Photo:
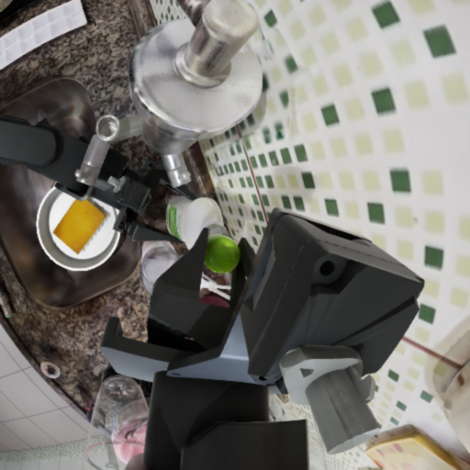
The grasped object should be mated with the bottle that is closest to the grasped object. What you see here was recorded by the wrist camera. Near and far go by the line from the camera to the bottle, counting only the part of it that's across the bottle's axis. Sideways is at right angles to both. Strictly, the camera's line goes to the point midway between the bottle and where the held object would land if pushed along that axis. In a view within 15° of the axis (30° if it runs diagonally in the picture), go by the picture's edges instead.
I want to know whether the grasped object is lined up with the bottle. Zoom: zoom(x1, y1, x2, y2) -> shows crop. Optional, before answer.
zoom(130, 190, 240, 300)
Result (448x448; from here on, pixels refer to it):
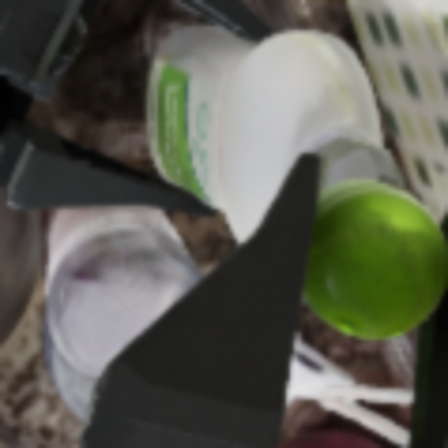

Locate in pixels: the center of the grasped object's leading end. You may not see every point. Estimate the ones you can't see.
(358, 248)

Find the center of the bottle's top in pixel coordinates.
(361, 186)

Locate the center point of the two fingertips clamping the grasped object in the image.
(378, 196)

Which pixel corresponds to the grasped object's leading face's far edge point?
(417, 283)

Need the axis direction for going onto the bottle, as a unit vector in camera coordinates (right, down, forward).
[-0.39, -0.17, 0.91]

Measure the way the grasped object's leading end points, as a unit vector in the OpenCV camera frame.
[-0.19, -0.07, 0.98]

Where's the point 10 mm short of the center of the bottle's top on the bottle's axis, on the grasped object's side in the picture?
(376, 194)

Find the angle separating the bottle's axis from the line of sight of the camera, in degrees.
21 degrees

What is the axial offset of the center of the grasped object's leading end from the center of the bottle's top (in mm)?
41 mm

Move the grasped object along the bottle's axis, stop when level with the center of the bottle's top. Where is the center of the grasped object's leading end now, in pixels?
(300, 207)

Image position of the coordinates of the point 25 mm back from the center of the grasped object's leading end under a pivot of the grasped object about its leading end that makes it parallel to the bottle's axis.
(407, 282)

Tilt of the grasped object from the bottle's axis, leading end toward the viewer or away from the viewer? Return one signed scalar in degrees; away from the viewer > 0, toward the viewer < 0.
13

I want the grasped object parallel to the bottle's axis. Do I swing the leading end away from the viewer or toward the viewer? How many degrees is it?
toward, 13 degrees

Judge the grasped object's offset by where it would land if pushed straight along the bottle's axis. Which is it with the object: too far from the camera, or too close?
Too close to the camera, 10 mm.

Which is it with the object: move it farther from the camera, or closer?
Move it farther from the camera, 10 mm.
